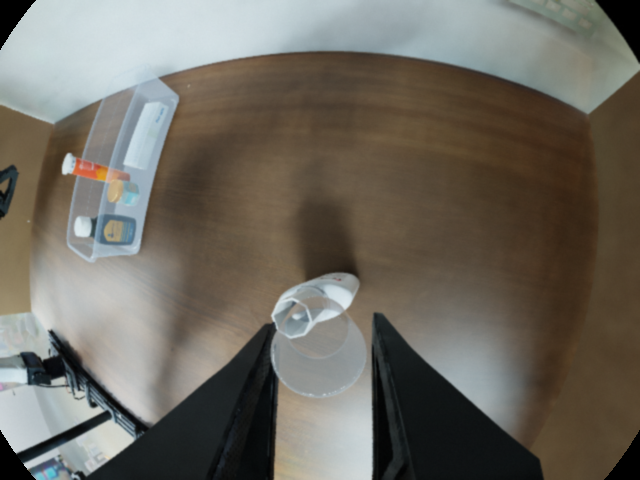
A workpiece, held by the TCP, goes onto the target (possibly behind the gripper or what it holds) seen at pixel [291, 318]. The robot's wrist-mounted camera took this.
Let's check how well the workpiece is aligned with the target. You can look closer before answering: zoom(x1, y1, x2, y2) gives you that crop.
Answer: zoom(240, 260, 430, 450)
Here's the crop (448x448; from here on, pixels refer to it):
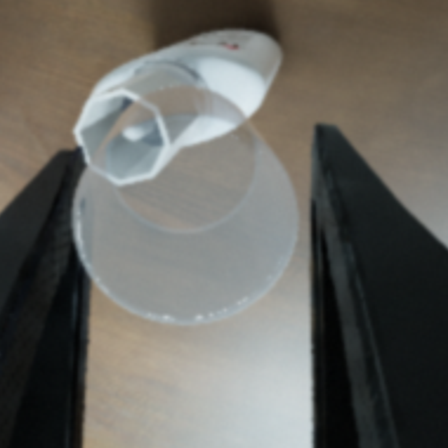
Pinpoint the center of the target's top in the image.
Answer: (121, 138)
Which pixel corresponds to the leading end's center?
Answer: (183, 161)
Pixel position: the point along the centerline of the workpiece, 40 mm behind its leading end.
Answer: (184, 214)
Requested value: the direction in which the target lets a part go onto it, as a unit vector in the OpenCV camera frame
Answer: [0.22, 0.04, 0.97]
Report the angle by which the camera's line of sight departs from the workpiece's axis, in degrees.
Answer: 10.9°
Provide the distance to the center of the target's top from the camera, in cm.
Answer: 15.6 cm
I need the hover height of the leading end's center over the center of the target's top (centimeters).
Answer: 2.6 cm
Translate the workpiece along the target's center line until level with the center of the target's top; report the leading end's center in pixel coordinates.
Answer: (207, 131)
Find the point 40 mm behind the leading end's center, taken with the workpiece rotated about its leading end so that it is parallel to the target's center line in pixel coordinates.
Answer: (118, 238)
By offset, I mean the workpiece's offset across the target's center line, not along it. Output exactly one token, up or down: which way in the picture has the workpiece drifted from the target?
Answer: up
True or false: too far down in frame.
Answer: False
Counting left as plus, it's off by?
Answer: -22 mm
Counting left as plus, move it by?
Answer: 22 mm
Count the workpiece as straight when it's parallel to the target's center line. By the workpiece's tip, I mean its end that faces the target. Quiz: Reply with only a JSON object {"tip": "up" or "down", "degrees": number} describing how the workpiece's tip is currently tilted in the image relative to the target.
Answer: {"tip": "down", "degrees": 6.3}
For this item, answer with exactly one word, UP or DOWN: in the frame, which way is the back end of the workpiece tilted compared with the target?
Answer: UP
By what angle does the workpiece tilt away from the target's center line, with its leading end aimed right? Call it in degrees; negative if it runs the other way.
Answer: -13.6
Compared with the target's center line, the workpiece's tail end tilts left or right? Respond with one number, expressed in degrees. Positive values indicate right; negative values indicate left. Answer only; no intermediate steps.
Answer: 13.6
